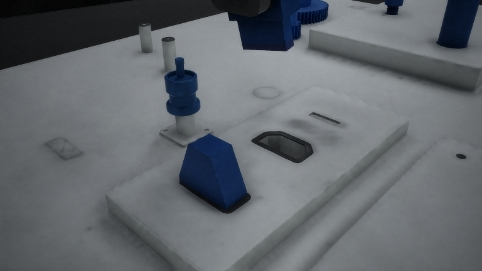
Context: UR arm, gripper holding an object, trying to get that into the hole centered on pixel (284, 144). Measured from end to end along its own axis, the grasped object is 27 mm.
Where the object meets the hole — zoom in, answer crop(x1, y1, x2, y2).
crop(140, 0, 390, 250)
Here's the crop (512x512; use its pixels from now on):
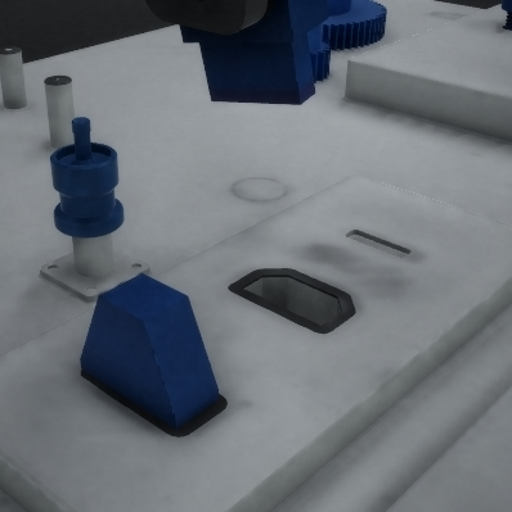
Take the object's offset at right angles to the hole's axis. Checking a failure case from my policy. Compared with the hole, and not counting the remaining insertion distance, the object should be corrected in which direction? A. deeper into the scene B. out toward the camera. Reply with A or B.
B
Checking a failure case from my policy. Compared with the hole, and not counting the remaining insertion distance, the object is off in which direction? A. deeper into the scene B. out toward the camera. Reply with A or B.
A
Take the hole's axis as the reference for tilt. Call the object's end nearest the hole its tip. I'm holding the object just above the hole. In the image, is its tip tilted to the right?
Yes
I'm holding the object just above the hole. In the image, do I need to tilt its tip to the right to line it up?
No
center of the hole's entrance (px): (296, 295)
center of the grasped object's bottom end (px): (266, 95)
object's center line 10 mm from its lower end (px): (256, 37)
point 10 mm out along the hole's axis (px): (299, 248)
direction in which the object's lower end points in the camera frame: [0.20, 0.85, 0.49]
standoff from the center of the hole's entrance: 35.2 mm
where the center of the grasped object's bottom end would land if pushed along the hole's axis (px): (259, 271)
